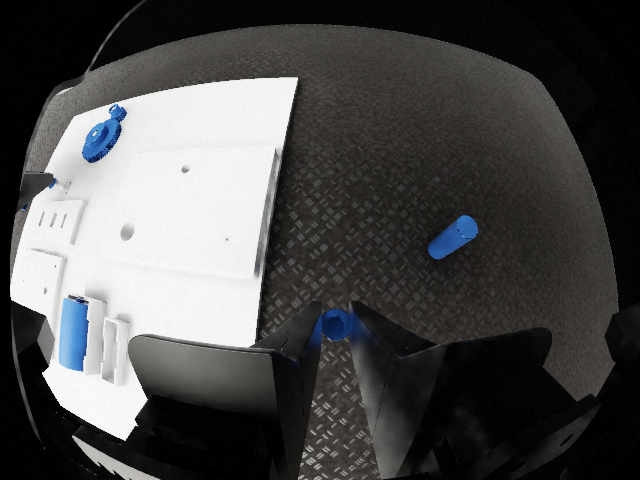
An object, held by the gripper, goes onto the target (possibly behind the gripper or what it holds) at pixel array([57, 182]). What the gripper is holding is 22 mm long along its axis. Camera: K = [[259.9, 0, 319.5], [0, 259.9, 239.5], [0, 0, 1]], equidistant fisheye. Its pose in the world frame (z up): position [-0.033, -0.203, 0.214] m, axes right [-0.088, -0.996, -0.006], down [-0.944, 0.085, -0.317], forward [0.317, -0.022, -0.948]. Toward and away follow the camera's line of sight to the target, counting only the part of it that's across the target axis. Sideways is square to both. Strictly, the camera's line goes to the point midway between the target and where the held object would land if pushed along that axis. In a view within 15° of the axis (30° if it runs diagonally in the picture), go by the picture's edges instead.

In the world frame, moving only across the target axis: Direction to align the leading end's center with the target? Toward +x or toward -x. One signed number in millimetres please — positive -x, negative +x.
-4
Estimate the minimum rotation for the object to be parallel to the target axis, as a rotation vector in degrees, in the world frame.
[5, -11, 0]
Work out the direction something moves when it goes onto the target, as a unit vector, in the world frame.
[0.00, 0.00, -1.00]
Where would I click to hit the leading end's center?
[53, 184]
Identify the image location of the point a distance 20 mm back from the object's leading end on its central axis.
[43, 174]
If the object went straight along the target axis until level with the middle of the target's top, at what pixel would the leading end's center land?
[55, 185]
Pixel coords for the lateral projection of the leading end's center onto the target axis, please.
[55, 180]
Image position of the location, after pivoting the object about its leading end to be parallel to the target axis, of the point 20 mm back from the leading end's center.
[42, 176]
